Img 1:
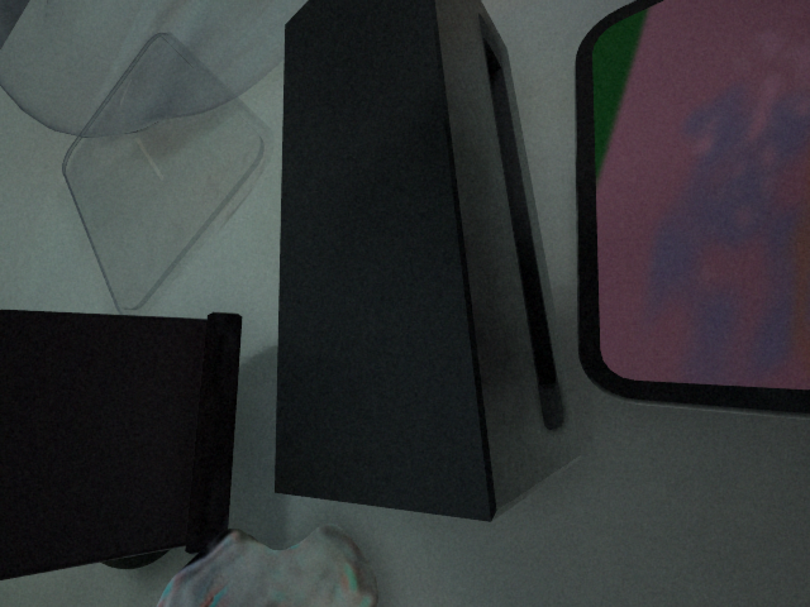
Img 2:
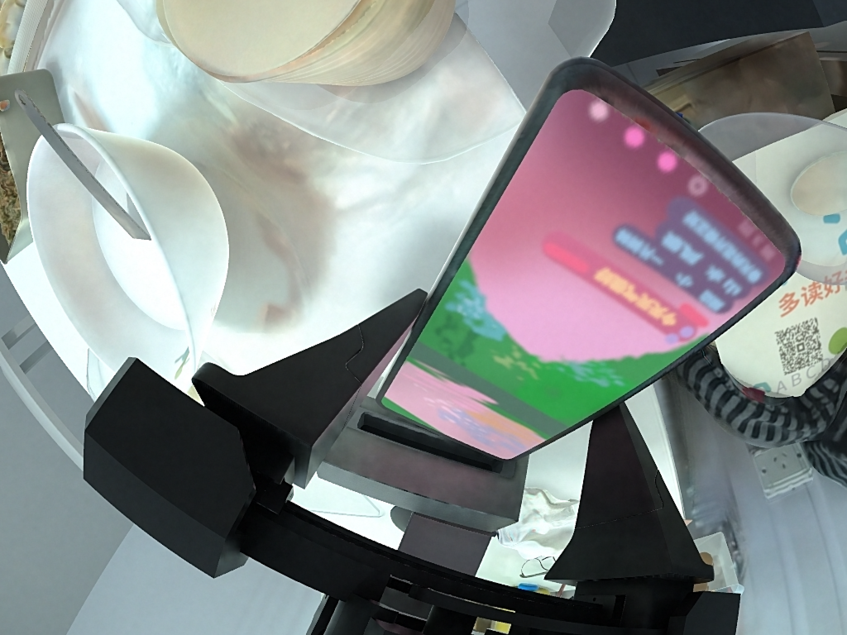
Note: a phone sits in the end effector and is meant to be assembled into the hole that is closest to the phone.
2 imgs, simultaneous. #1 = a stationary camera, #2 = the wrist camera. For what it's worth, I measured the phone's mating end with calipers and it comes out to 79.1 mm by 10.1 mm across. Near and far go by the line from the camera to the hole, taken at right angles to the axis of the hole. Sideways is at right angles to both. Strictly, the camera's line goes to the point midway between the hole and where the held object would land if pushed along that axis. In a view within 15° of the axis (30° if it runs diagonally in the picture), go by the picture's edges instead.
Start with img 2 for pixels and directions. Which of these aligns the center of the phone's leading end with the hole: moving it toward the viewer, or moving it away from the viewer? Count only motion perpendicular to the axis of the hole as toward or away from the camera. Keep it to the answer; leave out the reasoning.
Toward
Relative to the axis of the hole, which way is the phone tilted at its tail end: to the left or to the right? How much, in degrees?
Right, 9°
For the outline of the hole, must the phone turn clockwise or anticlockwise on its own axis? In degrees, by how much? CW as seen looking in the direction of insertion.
Anticlockwise, 3°
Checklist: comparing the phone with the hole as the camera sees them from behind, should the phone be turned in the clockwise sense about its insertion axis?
No
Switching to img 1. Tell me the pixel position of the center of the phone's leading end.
(579, 202)
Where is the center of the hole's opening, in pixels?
(517, 197)
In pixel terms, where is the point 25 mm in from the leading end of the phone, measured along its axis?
(742, 168)
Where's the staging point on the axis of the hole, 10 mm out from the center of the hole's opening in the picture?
(566, 178)
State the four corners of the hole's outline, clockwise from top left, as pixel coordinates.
(482, 34), (501, 66), (557, 388), (540, 388)
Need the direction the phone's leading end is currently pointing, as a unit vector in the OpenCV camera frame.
[-0.79, 0.06, 0.61]
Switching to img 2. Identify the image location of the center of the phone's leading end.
(445, 429)
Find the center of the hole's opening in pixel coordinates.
(432, 443)
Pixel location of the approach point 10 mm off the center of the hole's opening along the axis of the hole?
(435, 436)
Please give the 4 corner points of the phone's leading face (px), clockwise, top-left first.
(385, 391), (506, 446), (502, 462), (377, 407)
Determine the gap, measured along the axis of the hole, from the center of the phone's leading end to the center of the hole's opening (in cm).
1.1 cm
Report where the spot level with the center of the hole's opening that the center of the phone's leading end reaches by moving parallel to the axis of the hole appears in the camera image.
(440, 436)
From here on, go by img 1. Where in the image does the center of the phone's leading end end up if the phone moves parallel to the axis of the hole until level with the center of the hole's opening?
(528, 220)
